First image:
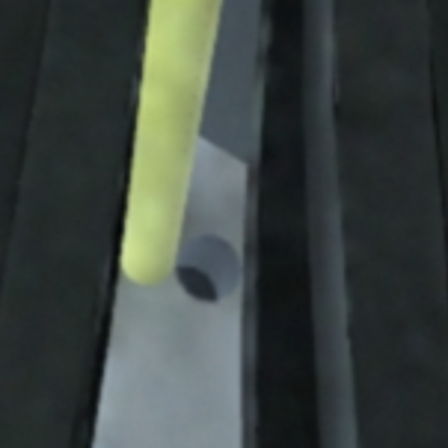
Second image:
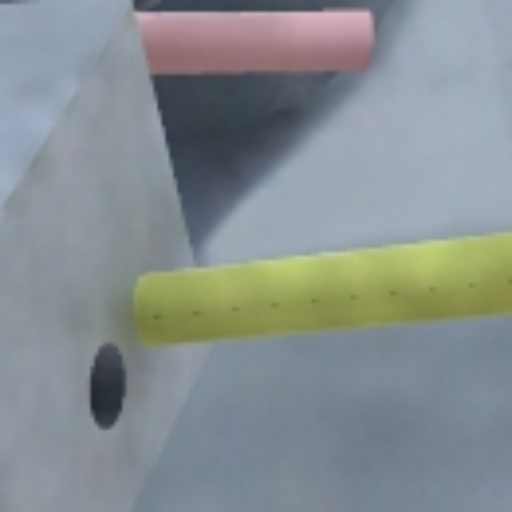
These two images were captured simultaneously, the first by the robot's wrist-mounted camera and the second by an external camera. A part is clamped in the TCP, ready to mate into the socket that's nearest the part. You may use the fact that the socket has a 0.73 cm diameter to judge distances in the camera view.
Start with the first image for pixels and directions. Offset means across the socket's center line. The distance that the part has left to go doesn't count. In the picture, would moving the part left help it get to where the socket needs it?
No
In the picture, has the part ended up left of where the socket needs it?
Yes
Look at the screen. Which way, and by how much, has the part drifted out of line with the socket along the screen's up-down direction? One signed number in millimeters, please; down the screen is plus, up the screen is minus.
-0.7 mm
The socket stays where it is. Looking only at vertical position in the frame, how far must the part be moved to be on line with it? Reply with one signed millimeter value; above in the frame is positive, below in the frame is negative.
-0.7 mm
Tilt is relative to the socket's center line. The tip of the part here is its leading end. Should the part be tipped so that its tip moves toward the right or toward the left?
Its tip should move toward the left.
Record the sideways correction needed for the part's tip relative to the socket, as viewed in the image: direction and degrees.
Left, 7°
